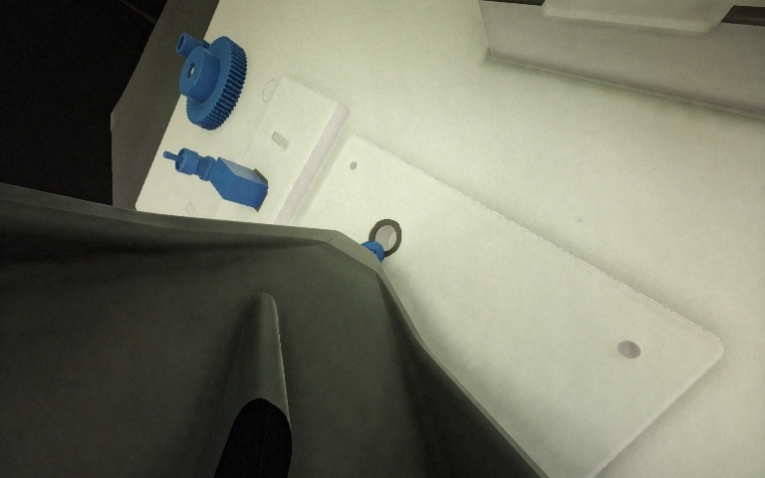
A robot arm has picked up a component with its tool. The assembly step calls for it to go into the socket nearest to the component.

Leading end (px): [372, 253]
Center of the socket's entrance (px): [384, 237]
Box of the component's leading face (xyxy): [359, 240, 384, 266]
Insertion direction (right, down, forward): [0.53, 0.15, 0.83]
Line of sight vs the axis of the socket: 33°
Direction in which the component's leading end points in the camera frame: [0.29, -0.16, 0.94]
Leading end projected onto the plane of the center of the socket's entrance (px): [379, 254]
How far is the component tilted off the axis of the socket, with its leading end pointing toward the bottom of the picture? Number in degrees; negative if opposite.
-14
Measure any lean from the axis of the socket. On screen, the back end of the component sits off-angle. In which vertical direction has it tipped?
Down
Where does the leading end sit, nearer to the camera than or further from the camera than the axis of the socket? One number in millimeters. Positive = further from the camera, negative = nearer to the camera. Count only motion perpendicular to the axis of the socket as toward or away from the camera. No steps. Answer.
0.4
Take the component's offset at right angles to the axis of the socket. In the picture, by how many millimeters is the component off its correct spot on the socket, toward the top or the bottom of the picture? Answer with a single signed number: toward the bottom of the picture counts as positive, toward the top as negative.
+5.7 mm
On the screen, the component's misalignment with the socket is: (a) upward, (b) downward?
(b) downward
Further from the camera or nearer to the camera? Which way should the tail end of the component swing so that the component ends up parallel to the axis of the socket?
Further
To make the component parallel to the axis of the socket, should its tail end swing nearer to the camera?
No
